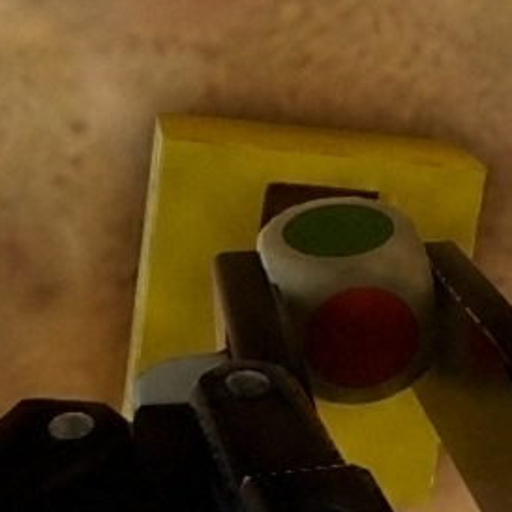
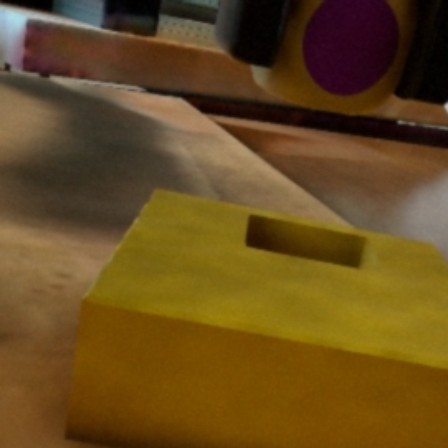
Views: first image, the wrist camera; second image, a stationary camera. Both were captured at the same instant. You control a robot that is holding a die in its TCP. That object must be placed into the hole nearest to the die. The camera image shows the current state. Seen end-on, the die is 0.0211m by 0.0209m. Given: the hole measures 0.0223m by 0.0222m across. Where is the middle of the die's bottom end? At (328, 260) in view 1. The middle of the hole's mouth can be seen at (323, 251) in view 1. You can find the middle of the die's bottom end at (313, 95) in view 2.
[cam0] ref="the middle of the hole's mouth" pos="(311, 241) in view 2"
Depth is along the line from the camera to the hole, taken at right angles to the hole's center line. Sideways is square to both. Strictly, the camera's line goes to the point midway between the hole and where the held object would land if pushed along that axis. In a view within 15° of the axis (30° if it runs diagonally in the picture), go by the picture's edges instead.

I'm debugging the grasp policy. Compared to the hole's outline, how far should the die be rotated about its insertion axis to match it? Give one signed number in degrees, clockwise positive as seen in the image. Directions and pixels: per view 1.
15°

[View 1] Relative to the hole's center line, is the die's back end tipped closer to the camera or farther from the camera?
Farther

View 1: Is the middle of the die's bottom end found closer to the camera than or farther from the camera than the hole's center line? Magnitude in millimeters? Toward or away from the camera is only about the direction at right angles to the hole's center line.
Closer, 8 mm

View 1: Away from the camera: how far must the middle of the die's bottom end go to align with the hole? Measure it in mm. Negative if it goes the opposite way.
8

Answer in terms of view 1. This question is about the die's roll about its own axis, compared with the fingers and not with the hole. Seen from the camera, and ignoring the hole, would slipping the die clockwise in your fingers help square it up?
Yes

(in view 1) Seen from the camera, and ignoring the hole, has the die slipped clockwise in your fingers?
No
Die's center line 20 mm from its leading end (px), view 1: (358, 332)
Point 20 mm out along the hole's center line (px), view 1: (348, 296)
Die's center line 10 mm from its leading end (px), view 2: (329, 33)
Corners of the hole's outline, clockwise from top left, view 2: (248, 213), (367, 237), (384, 274), (244, 246)
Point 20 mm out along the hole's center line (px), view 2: (338, 121)
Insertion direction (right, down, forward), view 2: [-0.20, 0.91, 0.36]
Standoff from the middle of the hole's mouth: 23 mm
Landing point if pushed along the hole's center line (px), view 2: (285, 227)
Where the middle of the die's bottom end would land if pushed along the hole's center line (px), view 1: (302, 213)

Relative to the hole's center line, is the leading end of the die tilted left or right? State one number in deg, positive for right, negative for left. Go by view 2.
-2

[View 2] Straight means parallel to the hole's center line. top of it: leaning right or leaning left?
right
